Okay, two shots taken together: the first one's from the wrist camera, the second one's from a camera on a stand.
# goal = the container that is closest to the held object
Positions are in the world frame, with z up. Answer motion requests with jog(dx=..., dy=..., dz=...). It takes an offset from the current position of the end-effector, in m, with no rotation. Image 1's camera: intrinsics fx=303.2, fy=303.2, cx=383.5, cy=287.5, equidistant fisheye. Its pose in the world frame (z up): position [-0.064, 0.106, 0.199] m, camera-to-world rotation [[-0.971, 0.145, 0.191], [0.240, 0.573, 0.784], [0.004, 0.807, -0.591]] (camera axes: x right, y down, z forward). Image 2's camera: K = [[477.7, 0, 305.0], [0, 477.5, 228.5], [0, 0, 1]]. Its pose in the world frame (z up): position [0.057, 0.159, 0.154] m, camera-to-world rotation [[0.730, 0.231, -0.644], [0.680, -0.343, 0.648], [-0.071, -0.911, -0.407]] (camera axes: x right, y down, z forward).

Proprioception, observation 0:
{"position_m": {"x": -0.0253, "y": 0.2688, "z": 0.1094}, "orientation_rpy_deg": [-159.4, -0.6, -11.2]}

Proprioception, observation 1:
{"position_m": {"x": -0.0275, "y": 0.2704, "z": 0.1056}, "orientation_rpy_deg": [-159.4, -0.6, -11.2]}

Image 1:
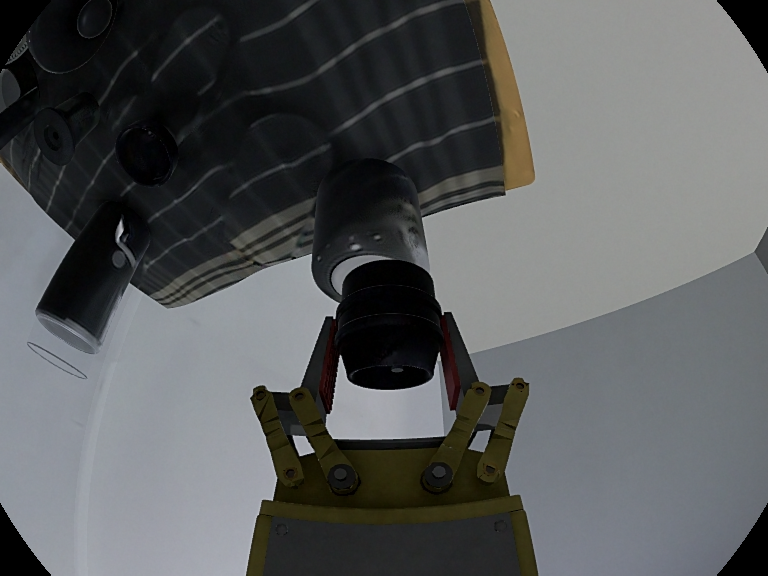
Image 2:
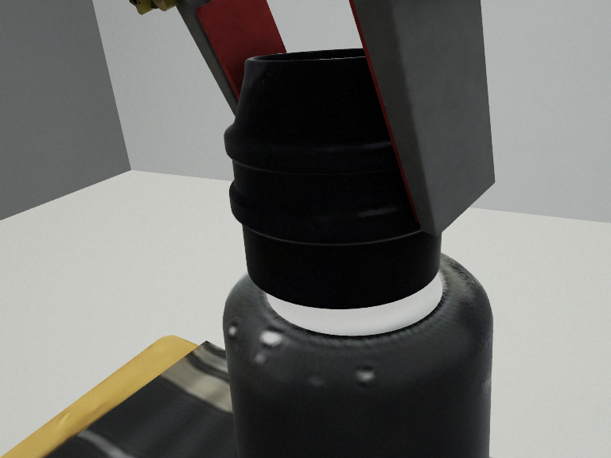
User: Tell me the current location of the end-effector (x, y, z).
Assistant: {"x": -0.0275, "y": 0.2704, "z": 0.1056}

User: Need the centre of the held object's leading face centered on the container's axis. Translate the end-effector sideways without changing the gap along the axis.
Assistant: jog(dx=0.0097, dy=-0.0076, dz=0.0000)

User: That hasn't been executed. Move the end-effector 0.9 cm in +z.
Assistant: jog(dx=0.0000, dy=0.0000, dz=0.0090)
